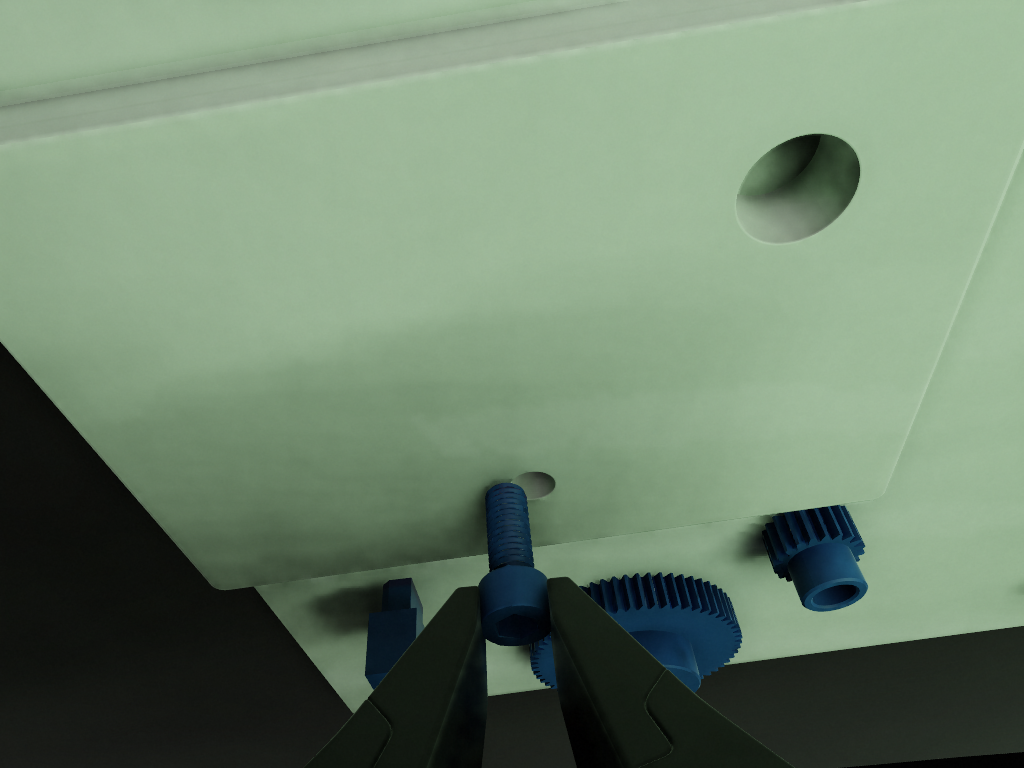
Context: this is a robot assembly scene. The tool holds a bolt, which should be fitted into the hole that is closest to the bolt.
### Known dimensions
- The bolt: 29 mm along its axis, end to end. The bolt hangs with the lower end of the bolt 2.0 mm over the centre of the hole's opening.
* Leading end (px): (505, 496)
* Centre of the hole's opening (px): (532, 486)
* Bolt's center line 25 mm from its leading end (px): (516, 608)
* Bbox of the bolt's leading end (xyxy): [485, 482, 526, 510]
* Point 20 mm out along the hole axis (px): (543, 576)
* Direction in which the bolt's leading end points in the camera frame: [-0.08, -0.64, 0.76]
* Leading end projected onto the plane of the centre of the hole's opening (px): (505, 488)
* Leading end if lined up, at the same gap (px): (533, 494)

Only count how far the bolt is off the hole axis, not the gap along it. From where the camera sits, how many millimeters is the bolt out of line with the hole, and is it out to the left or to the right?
5 mm, to the left

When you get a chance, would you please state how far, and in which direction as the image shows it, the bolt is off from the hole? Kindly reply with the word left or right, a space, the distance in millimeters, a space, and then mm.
left 5 mm

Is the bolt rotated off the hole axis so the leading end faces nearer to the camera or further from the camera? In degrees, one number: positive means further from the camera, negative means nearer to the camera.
4.7

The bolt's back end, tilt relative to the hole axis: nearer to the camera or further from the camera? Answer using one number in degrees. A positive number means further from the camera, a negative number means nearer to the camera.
-4.7
